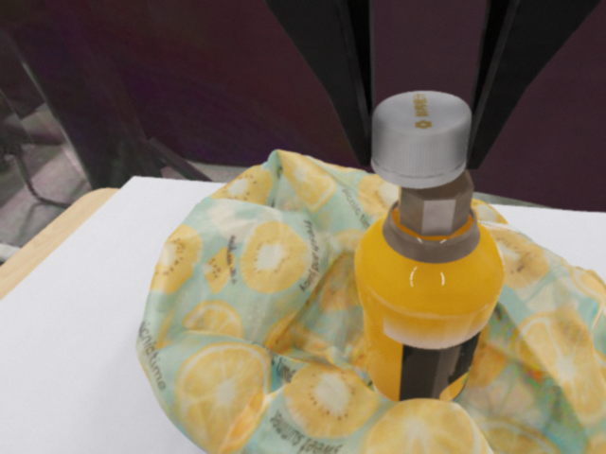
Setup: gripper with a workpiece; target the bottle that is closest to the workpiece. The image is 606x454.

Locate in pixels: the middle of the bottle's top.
(435, 179)

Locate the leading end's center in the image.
(417, 161)

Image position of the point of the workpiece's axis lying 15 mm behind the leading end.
(420, 121)

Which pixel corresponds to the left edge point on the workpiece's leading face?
(371, 159)

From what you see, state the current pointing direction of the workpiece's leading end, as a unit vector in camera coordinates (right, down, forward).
[0.13, 0.74, 0.66]

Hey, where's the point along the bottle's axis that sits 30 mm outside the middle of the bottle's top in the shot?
(444, 97)

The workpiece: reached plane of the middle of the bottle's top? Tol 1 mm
no

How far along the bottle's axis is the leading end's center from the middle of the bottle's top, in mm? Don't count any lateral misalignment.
7 mm

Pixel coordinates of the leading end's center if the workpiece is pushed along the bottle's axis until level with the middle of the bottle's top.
(415, 179)
